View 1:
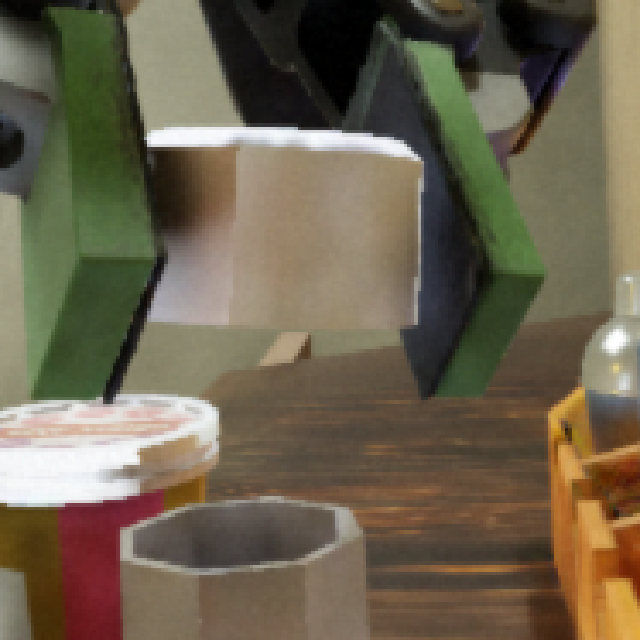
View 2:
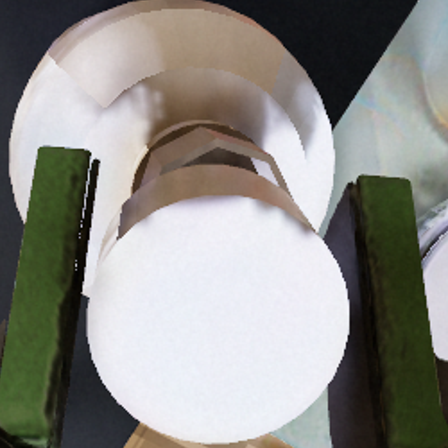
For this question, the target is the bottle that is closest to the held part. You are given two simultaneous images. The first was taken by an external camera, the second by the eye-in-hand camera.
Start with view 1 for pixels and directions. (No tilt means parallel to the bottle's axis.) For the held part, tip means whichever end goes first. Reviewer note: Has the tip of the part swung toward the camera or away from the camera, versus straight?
The tip has swung 5° toward the camera.

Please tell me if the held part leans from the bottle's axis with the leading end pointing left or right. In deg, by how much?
left, 5 degrees

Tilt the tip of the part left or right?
Right

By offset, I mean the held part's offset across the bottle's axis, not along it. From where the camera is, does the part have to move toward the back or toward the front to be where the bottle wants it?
front

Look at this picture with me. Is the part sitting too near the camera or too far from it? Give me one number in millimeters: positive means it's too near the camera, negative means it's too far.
-5.3 mm

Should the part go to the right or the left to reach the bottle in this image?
The left

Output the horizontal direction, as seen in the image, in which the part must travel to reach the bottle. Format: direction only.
left

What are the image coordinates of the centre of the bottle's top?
(240, 531)

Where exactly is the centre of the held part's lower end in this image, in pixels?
(271, 319)

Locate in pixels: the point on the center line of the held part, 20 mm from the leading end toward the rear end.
(278, 144)

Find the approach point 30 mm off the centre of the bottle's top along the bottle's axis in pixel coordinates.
(228, 256)

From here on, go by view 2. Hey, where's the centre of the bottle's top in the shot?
(221, 217)

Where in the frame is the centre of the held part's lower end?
(209, 273)

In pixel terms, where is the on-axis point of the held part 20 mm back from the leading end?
(220, 327)

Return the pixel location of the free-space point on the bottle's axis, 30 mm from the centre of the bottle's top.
(263, 266)

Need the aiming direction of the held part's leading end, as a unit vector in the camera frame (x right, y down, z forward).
[-0.05, -0.18, 0.98]

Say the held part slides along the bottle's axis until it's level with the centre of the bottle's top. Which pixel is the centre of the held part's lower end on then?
(185, 235)

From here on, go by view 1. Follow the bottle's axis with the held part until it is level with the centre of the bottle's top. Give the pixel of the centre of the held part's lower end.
(280, 514)

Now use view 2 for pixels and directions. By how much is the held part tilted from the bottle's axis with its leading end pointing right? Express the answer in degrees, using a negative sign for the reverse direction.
7

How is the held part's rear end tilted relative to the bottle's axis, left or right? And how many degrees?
left, 7 degrees
